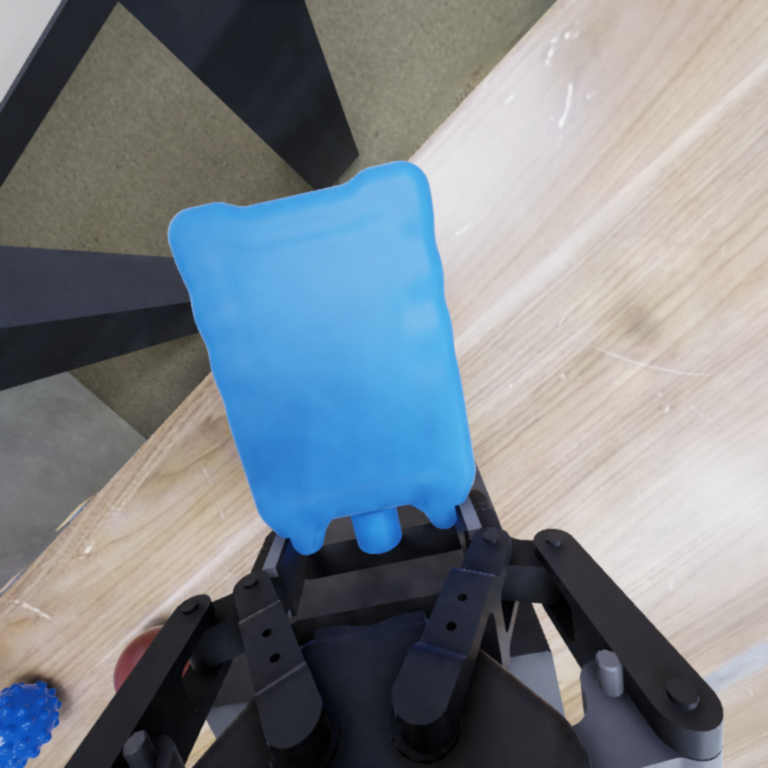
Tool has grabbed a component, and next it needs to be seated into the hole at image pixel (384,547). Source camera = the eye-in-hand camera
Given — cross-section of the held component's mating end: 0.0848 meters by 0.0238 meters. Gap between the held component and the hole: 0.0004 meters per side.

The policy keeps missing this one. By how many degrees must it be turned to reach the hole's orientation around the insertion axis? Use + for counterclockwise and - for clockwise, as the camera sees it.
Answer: -3°

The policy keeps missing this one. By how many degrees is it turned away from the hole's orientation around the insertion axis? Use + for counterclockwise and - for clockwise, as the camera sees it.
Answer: 3°

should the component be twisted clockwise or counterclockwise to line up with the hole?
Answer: clockwise

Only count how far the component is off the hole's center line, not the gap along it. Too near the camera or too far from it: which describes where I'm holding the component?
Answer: Too near the camera.

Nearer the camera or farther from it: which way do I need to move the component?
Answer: Farther from it.

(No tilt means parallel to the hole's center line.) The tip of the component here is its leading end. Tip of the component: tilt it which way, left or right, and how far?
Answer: 4° to the right
